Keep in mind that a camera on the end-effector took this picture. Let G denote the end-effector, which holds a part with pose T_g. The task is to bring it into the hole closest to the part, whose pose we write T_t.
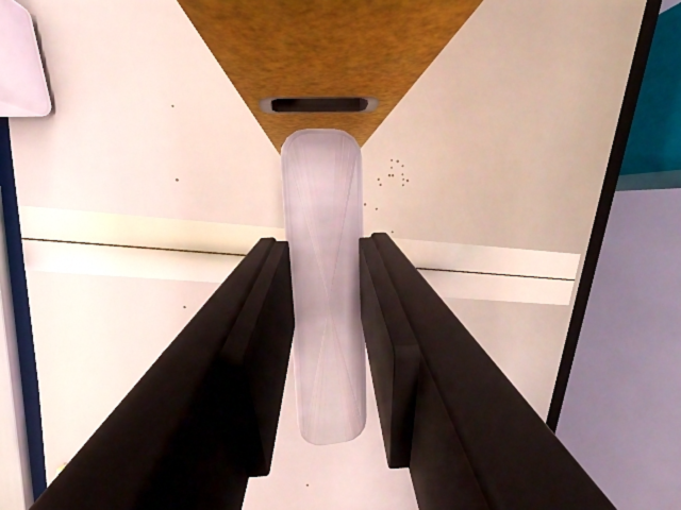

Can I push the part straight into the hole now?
Not yet. Roll the part 3° counterclockwise, as seen from its tail end. Shift the part 5.1 mm toward the camera. Then push it straight in.
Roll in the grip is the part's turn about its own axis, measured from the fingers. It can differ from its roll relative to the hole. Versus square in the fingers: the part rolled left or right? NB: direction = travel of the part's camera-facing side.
Right
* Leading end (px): (320, 129)
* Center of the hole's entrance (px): (319, 105)
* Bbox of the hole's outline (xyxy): [270, 98, 367, 112]
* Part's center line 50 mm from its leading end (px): (328, 320)
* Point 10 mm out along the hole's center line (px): (321, 151)
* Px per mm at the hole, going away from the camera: 1.5
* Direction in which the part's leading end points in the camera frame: [-0.03, -0.98, -0.17]
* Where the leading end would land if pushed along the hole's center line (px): (319, 112)
